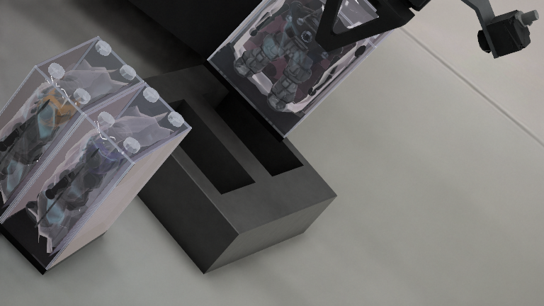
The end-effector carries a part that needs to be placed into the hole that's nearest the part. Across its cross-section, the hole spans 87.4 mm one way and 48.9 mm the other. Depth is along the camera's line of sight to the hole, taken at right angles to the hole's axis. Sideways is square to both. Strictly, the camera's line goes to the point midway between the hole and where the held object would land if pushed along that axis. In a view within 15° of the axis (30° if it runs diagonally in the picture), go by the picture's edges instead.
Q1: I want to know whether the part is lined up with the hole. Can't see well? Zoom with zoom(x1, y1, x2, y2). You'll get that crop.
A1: zoom(70, 0, 350, 280)
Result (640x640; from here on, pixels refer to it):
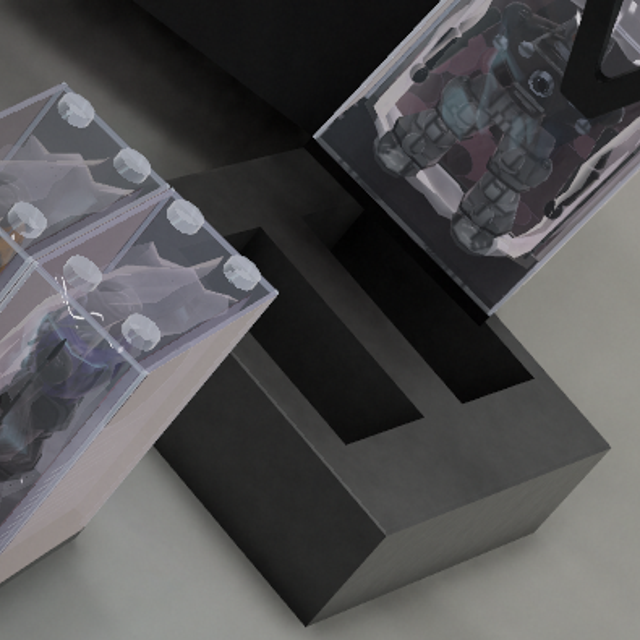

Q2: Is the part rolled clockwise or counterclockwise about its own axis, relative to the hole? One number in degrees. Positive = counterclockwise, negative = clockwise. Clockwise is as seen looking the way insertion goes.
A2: 13.5

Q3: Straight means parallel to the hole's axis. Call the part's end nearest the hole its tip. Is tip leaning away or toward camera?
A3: away

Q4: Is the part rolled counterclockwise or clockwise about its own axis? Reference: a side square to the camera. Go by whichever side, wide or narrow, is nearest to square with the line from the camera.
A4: Clockwise

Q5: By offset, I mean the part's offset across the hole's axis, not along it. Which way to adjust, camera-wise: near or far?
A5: Far.

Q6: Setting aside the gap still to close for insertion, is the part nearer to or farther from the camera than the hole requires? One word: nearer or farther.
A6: nearer
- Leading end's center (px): (417, 214)
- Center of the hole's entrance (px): (417, 298)
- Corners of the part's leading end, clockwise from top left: (302, 146), (356, 104), (528, 279), (479, 326)
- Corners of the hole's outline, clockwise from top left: (299, 216), (375, 196), (534, 378), (462, 404)
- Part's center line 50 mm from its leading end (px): (508, 121)
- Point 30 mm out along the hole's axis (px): (468, 239)
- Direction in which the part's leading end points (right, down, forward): [-0.61, 0.60, 0.51]
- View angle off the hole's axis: 61.1 deg
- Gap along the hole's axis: 30 mm
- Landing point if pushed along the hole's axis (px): (366, 273)
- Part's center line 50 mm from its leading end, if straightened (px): (502, 112)
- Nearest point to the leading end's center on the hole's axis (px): (468, 238)
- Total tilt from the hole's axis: 4.1 deg
